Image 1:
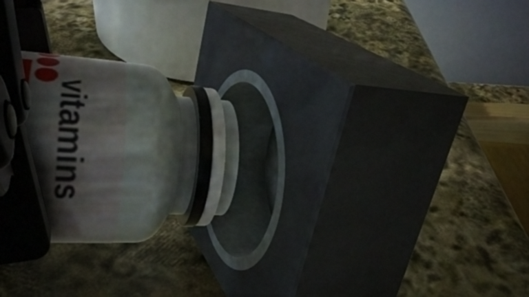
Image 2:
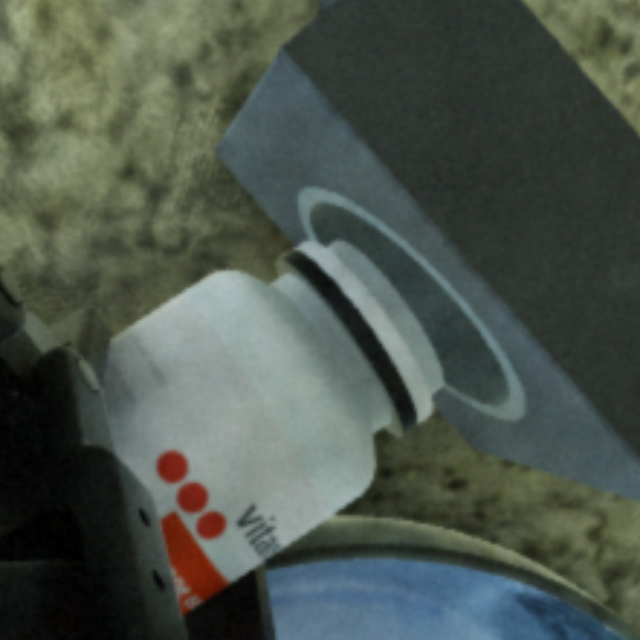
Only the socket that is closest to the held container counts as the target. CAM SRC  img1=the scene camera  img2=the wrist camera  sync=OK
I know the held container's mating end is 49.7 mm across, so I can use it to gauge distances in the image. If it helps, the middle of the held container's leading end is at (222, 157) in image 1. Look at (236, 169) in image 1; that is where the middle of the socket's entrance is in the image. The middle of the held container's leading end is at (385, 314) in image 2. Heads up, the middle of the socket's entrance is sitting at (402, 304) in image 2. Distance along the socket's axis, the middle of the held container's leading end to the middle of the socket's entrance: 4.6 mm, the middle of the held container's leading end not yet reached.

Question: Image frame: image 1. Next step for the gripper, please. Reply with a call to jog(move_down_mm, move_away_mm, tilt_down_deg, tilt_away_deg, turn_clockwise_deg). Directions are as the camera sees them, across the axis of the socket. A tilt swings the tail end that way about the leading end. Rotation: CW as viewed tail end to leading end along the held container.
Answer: jog(3.3, 0.0, 1, -8, 0)
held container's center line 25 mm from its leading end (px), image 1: (136, 153)
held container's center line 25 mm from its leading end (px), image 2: (277, 386)
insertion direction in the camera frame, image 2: [0.75, -0.66, 0.06]
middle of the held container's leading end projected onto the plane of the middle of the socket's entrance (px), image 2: (403, 298)
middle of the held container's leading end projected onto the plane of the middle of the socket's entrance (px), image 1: (236, 158)
